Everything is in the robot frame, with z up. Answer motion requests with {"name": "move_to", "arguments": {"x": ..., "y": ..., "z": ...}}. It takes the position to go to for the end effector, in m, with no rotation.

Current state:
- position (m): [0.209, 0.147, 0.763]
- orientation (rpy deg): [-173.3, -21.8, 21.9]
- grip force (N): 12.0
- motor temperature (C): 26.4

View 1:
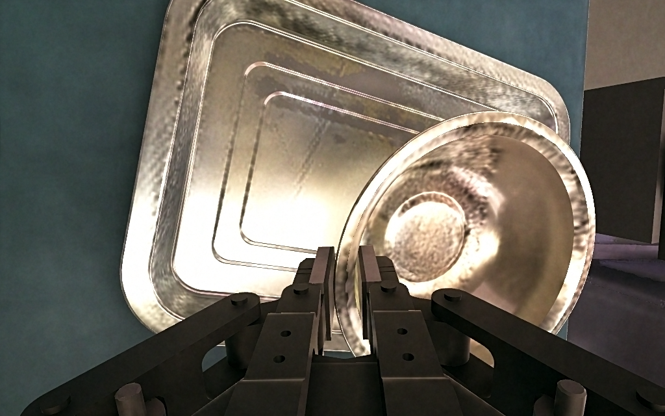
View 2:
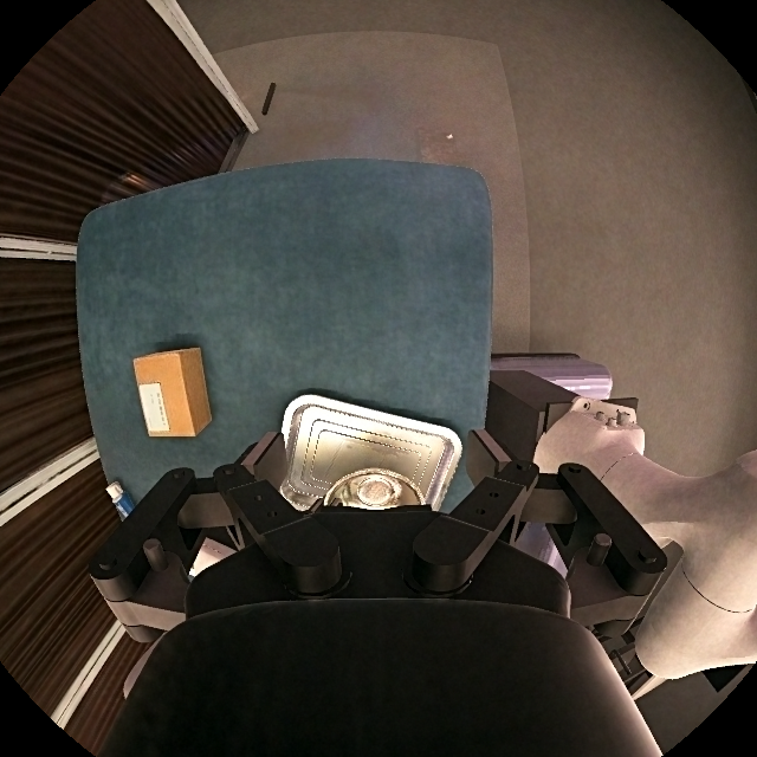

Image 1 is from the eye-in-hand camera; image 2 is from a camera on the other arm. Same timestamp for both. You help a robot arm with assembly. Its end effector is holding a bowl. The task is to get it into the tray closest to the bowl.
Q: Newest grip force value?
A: 12.0 N
